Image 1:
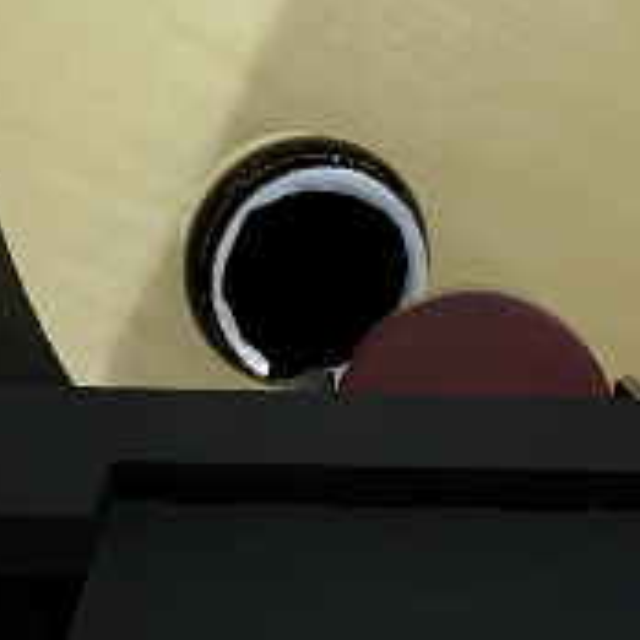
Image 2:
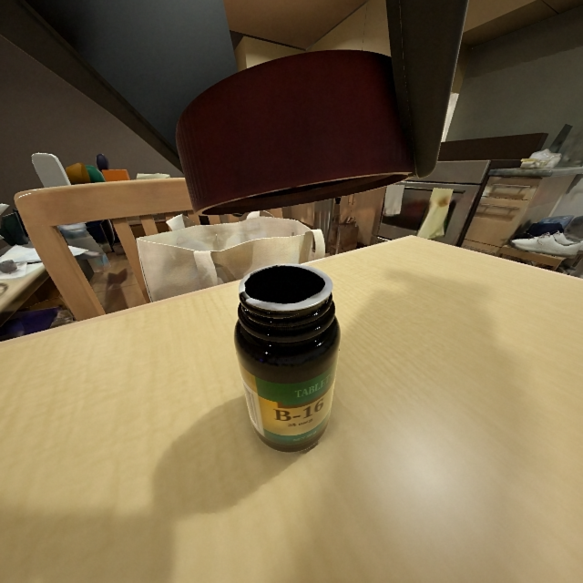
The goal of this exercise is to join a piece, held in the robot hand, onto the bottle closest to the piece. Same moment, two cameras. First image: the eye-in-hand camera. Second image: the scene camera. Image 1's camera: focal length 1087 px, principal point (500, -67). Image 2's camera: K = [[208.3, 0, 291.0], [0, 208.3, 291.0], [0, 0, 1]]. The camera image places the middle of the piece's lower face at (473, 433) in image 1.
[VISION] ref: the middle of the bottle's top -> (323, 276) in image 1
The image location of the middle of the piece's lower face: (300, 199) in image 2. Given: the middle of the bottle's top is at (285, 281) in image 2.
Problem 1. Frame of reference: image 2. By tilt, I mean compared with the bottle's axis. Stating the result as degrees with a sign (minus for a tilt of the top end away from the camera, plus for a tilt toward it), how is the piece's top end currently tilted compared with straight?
-12°

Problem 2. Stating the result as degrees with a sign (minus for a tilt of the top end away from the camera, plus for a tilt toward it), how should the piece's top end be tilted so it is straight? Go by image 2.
+12°

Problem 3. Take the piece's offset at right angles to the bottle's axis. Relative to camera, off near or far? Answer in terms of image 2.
Near

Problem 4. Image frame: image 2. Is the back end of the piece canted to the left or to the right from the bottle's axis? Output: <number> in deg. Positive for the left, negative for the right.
+8

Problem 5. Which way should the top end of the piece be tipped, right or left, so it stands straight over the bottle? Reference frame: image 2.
It should be tipped right.
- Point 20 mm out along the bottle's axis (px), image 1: (336, 293)
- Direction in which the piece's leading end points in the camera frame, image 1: [-0.03, 0.25, 0.97]
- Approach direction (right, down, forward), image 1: [-0.26, 0.17, 0.95]
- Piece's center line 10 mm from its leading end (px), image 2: (292, 141)
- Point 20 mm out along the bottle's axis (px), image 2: (284, 229)
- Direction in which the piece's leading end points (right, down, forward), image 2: [0.16, 0.93, 0.33]
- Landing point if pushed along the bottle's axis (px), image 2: (299, 324)
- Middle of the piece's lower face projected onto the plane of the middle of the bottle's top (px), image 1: (428, 382)

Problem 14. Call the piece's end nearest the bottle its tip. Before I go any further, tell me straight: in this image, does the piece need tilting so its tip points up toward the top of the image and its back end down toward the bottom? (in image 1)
Yes

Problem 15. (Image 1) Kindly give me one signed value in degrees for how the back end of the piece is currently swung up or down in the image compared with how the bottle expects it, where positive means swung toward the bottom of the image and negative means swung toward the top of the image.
-5°
